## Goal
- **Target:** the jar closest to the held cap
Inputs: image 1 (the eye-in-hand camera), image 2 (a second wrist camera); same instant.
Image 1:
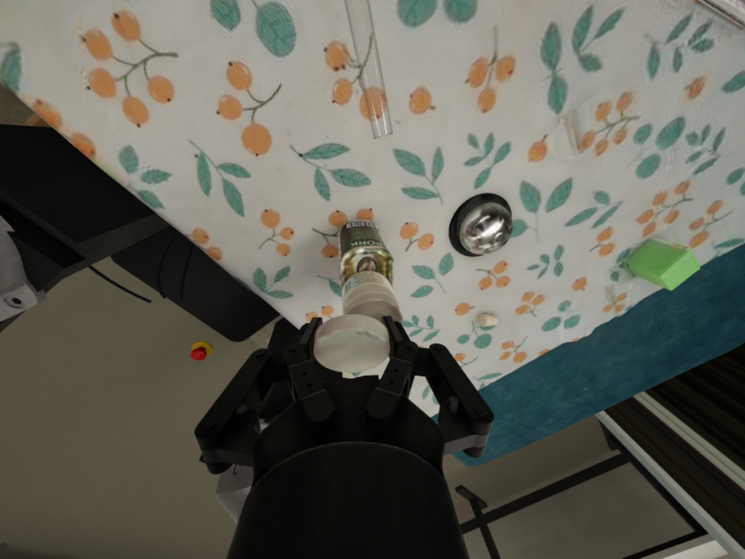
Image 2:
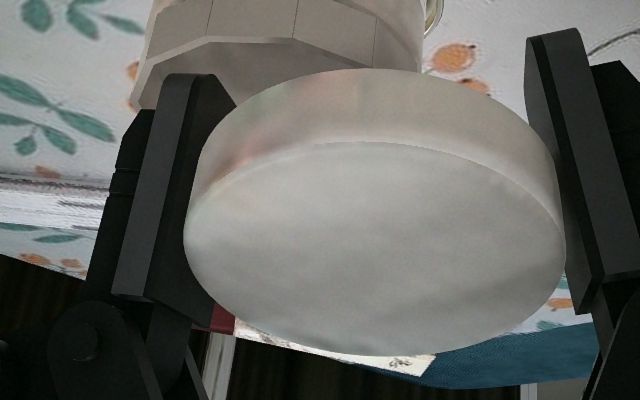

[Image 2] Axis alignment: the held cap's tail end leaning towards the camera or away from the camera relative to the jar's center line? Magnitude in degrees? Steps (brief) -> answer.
If it were straight, the held cap would be seen about 64° from end-on
It's seen about 52° from end-on
Its tail end leans 64 - 52 = 12° towards the camera, so its leading end points away from the camera
So: 12° towards
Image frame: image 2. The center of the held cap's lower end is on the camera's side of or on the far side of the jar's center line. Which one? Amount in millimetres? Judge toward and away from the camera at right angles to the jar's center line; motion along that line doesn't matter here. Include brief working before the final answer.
Image 2: leading end at [373, 202], jar at [273, 126]
Image 1: leading end at [352, 338], jar at [373, 323]
Let g be the gap along the axis, d the offset away from image 2's camera, and s the offset to the right in image 2
s ≈ 17.6 mm
In image 2 it looks 9.1 mm out along the axis: 0.86 g + 0.51 d - 0.04 s = 9.1
In image 1 it looks 7.1 mm out along the axis: 0.63 g - 0.68 d - 0.36 s = 7.1
Solving: g = 14.9 mm, d = -5.9 mm
So: 5.9 mm to the camera's side
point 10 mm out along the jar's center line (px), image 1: [375, 331]
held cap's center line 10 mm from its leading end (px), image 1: [352, 350]
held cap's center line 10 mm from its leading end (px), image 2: [370, 255]
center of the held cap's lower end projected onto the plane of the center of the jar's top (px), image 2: [380, 121]
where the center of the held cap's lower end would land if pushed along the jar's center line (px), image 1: [351, 325]
